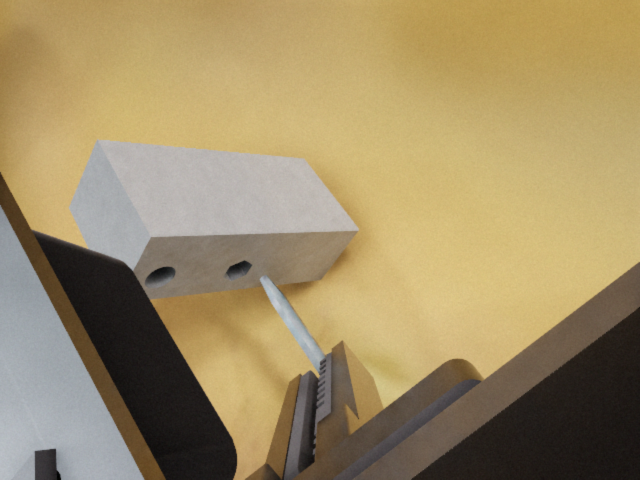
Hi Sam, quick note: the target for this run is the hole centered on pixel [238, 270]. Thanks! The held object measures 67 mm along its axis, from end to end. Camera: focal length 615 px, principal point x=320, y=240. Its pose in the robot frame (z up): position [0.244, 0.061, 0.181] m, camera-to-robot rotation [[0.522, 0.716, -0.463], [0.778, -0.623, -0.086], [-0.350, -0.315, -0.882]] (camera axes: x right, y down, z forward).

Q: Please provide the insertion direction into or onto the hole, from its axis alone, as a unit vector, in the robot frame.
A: [-1.00, 0.00, 0.00]

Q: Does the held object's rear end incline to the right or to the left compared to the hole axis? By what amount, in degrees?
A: 1° right

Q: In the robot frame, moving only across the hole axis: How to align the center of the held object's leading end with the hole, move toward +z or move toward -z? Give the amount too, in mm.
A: 8.9 mm +z

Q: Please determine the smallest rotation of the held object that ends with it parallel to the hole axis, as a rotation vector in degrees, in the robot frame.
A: [0, -5, 0]

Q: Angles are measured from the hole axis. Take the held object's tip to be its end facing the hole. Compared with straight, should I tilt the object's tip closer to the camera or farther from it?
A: Farther from the camera.

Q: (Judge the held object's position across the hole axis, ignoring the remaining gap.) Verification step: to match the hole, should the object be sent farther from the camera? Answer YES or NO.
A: NO
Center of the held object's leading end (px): x=263, y=277
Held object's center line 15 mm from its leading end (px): x=292, y=320
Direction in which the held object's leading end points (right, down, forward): [-0.55, -0.74, 0.39]
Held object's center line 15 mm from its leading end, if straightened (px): x=290, y=319
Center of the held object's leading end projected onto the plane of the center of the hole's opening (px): x=260, y=273
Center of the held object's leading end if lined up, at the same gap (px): x=240, y=275
